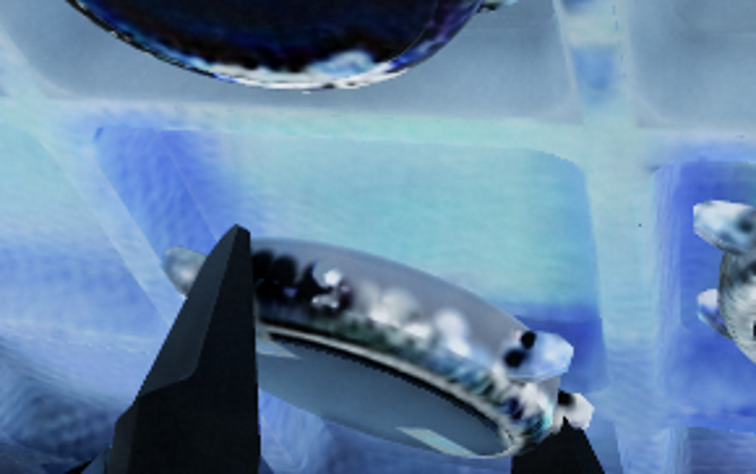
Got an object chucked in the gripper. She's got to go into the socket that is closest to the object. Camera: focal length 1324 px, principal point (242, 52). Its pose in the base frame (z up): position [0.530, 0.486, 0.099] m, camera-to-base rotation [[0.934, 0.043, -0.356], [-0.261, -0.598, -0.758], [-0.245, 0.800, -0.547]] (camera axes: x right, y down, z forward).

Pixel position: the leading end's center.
(385, 301)
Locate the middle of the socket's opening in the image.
(362, 272)
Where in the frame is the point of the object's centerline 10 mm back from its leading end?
(361, 379)
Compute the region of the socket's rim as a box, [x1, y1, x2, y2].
[67, 120, 615, 401]
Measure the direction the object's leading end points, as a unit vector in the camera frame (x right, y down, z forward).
[0.34, -0.85, 0.41]
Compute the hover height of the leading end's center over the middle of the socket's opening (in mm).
4 mm
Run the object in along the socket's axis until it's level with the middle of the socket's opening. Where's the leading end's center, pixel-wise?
(390, 275)
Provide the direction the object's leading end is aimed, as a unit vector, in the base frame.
[0.13, 0.11, -0.99]
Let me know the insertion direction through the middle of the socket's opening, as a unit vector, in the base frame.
[0.00, 0.00, -1.00]
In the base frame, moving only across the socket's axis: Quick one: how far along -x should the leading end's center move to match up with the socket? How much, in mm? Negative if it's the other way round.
4
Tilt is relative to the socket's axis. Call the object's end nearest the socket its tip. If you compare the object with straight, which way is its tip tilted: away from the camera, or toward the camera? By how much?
Toward the camera, 8 degrees
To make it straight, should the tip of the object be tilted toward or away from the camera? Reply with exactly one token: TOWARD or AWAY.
AWAY
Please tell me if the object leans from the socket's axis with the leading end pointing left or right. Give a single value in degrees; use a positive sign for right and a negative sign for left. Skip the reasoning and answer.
6
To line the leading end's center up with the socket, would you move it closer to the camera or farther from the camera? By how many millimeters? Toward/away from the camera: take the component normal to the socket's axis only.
Farther, 1 mm
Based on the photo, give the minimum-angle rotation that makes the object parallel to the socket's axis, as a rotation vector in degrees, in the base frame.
[-6, 8, 0]
